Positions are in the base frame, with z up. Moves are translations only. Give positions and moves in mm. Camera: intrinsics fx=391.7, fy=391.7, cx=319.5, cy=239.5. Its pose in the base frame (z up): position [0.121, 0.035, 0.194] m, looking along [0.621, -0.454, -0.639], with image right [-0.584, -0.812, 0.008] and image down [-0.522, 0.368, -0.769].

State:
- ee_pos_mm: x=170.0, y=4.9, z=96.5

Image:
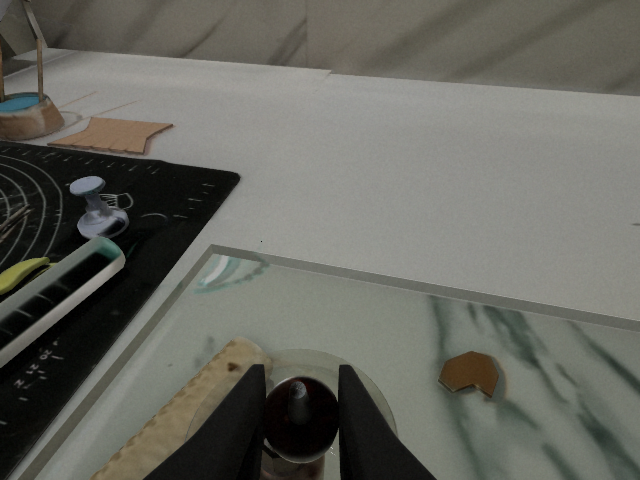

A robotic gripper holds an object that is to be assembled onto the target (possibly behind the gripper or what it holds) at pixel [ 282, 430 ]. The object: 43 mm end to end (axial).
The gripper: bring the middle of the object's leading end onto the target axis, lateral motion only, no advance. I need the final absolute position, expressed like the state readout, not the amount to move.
x=172.7, y=10.1, z=96.5
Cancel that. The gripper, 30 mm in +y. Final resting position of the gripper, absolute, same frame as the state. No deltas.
x=170.0, y=34.9, z=96.5
